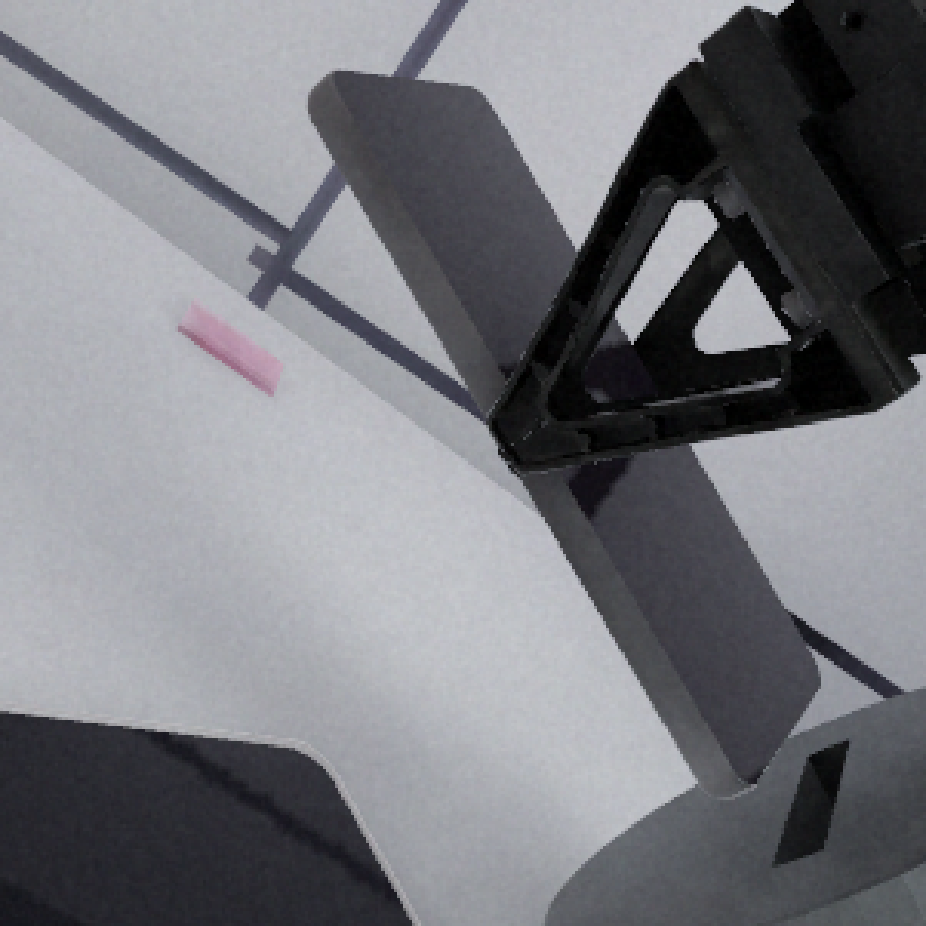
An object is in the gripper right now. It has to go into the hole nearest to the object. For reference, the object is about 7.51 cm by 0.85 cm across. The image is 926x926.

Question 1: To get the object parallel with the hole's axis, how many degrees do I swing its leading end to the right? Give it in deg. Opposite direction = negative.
-3
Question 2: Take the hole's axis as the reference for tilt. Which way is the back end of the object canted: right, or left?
It's canted left.
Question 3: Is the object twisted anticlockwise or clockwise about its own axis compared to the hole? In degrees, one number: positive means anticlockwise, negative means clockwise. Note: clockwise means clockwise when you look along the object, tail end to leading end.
-8
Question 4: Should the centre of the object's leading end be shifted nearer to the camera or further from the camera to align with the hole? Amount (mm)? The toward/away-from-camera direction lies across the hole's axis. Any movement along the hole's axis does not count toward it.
Hard to tell from this view: probably between 3.0 mm nearer and 8.0 mm further. A closer look or another angle would help.
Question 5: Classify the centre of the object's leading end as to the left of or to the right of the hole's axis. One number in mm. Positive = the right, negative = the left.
-2.1
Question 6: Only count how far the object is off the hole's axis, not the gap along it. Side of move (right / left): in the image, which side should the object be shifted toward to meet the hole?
Right
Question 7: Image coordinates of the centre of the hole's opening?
[815, 796]
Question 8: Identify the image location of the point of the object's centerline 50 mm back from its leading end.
[663, 547]
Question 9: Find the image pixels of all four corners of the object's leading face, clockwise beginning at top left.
[794, 697], [825, 683], [753, 794], [717, 809]
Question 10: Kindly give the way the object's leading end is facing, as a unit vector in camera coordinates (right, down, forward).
[0.51, 0.86, 0.01]
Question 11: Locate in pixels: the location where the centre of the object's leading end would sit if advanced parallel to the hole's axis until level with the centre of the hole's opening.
[805, 799]
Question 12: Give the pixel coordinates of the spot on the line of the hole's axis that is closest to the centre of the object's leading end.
[785, 737]
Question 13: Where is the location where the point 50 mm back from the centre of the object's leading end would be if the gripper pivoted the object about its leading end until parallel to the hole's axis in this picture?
[675, 540]
